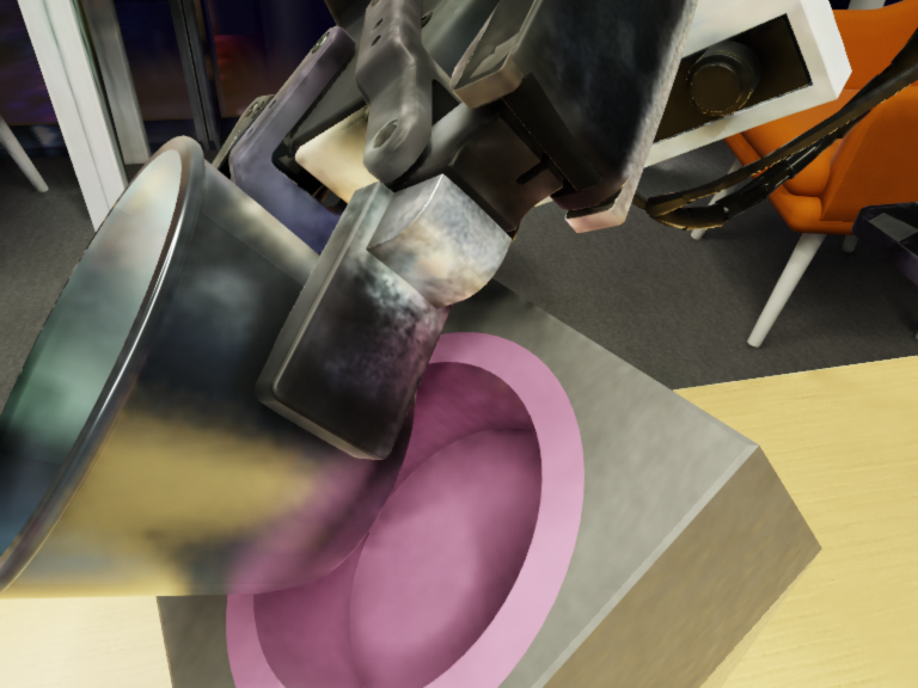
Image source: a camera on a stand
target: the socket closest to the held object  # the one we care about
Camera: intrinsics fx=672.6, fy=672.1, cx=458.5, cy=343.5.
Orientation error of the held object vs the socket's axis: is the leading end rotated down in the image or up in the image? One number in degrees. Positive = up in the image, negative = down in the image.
12
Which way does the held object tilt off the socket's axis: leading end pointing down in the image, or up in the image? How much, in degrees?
12° up
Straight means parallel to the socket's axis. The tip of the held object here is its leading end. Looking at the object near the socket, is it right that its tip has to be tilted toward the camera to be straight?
No
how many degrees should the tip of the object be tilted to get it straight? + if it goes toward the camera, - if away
-6°
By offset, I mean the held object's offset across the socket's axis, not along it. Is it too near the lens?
No
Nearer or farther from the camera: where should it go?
nearer
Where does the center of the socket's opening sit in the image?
[384, 512]
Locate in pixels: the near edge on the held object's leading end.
[398, 490]
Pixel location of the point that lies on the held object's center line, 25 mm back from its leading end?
[220, 405]
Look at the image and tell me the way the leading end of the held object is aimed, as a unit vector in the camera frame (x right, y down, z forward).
[0.71, 0.39, 0.58]
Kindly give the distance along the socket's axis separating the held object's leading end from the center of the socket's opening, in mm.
10.4
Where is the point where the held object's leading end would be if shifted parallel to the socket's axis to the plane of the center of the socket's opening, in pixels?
[362, 466]
